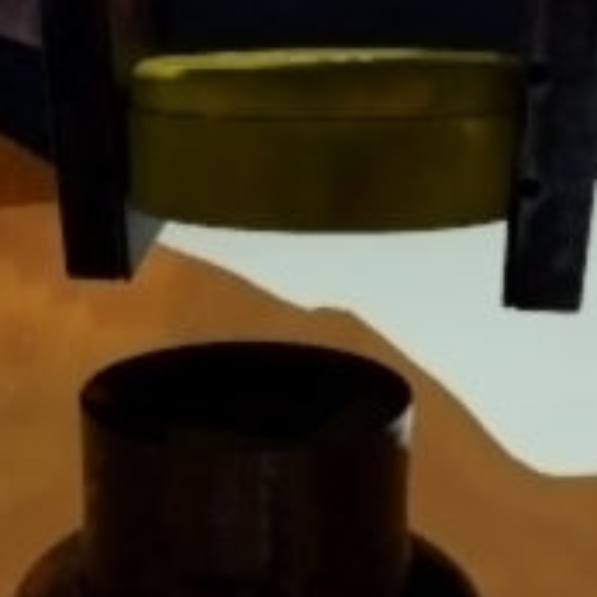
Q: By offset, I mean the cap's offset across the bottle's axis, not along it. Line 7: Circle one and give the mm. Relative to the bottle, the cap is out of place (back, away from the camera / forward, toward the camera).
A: Back, away from the camera, 16.0 mm

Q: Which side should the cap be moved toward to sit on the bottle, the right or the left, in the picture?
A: left

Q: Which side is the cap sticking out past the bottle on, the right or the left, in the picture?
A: right

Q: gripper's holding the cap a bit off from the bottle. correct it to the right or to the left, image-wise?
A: to the left

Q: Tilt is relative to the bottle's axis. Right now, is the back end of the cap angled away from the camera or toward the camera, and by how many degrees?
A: Away from the camera, 5 degrees
